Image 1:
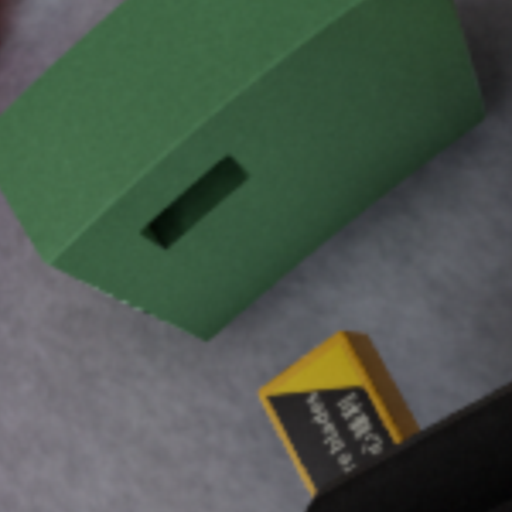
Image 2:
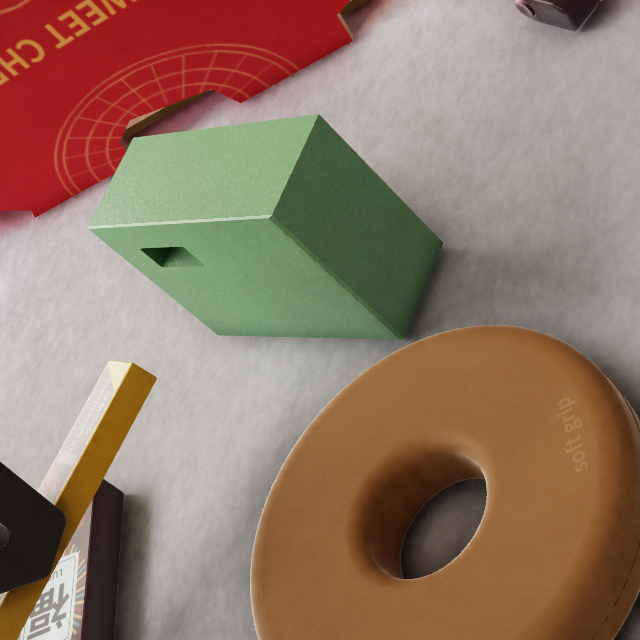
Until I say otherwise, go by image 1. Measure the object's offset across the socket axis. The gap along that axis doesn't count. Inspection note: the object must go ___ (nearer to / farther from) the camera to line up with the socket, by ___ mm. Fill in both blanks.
Nearer to, 5 mm
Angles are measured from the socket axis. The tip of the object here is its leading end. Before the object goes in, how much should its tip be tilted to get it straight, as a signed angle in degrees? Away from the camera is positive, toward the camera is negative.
+4°
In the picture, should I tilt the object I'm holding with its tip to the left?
Yes
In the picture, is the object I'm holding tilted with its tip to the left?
No
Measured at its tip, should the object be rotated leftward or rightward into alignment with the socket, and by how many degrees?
Leftward, 8°
